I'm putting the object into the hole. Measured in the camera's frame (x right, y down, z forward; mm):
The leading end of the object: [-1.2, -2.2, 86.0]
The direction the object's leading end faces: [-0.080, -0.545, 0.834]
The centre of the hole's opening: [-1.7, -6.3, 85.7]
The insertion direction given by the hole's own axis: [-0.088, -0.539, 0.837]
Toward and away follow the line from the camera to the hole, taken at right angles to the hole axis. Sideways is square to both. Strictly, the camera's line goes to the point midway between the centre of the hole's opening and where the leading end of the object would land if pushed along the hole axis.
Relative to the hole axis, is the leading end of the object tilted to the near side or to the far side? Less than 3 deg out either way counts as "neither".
neither
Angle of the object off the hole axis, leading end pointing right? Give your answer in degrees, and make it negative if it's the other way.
0.5
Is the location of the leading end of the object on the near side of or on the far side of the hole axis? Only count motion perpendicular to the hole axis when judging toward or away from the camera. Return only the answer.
far side
